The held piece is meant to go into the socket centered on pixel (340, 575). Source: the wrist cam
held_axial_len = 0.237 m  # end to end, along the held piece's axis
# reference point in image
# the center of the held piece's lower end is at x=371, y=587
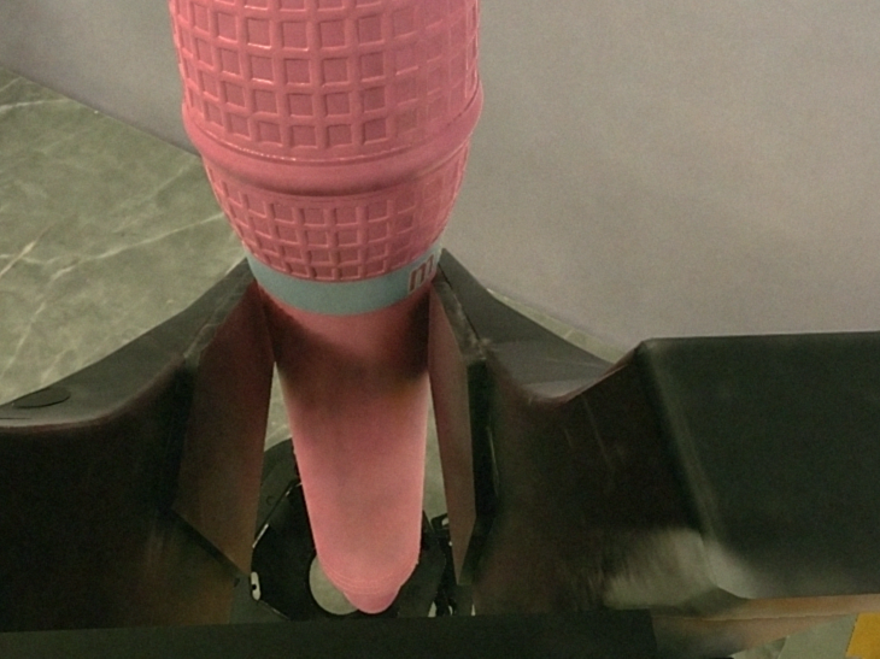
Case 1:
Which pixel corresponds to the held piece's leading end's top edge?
x=372, y=562

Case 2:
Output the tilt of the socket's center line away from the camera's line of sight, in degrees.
8

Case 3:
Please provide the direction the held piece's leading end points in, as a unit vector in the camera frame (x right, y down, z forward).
[0.02, 0.76, 0.64]

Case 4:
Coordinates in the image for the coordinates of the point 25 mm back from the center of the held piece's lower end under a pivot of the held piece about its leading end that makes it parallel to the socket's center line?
x=371, y=577

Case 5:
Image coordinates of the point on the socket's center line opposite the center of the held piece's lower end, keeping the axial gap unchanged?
x=333, y=553

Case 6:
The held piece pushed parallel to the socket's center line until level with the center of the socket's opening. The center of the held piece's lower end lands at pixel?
x=373, y=605

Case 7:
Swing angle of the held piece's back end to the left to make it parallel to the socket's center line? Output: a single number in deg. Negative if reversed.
-1

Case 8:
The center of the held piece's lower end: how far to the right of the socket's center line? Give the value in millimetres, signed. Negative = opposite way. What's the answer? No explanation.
13.7

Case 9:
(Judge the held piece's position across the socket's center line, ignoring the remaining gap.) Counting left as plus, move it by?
13.7 mm

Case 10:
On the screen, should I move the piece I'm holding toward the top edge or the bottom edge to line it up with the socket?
top

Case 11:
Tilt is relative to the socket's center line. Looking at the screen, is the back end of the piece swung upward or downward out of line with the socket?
upward
